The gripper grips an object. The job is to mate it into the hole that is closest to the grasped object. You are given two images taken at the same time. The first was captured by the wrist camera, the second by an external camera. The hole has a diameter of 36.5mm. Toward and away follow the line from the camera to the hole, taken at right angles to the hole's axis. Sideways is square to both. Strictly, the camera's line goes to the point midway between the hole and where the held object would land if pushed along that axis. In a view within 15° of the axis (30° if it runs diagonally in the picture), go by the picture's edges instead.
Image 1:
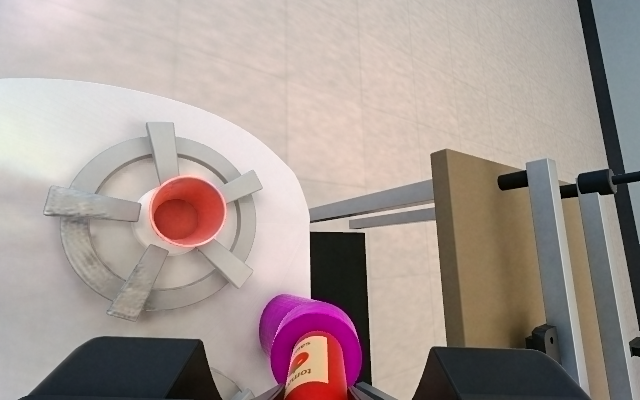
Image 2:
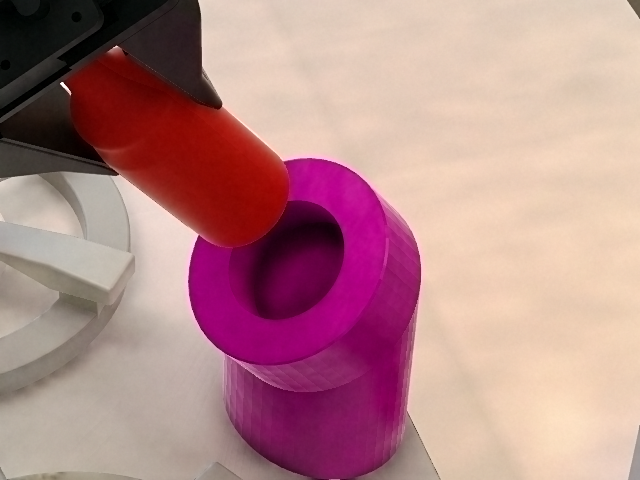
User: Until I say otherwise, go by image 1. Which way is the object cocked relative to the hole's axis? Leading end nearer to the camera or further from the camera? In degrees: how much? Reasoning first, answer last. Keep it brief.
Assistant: If it were straight, the object would be seen about 27° from end-on
It's seen about 27° from end-on
Its rear end leans 27 - 27 = 0°
Final answer: 0 deg
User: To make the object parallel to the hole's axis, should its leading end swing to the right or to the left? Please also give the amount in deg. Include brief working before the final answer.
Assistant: Leading end at [317, 354]
30 mm back along its center line: [316, 383]
If it were straight, that would be at [317, 383]
The difference has a component of 0.7 px to the left
At about 1.91 px/mm, that's 0.7 / 1.91 = 0.4 mm
Its rear end leans asin(0.4 / 30) = 1° that way, so its leading end points to the right
Final answer: Left, 1 deg
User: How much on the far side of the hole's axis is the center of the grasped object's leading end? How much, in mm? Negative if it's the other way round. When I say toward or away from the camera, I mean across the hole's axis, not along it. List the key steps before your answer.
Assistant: Image 1: leading end at [317, 354], hole at [316, 358]
Image 2: leading end at [242, 197], hole at [285, 259]
Let g be the gap along the axis, d the offset away from image 1's camera, and s the offset to the right in image 1
s ≈ 1.0 mm
In image 1 it looks -2.2 mm out along the axis: 0.46 g + 0.89 d = -2.2
In image 2 it looks 20.3 mm out along the axis: 0.57 g - 0.77 d - 0.29 s = 20.3
Solving: g = 19.3 mm, d = -12.4 mm
Final answer: -12.4
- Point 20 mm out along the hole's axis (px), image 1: [315, 375]
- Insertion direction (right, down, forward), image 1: [0.00, 0.01, 1.00]
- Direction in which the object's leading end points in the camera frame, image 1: [0.01, 0.01, 1.00]
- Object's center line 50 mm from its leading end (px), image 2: [153, 125]
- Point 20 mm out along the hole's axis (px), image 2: [253, 232]
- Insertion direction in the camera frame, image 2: [0.43, 0.38, 0.82]
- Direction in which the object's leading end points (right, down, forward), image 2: [0.44, 0.37, 0.82]
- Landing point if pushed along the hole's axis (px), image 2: [273, 224]
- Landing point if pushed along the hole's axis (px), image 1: [317, 340]
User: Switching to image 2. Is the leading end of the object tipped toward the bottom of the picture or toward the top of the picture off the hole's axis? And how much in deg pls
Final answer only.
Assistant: Up, 1 deg
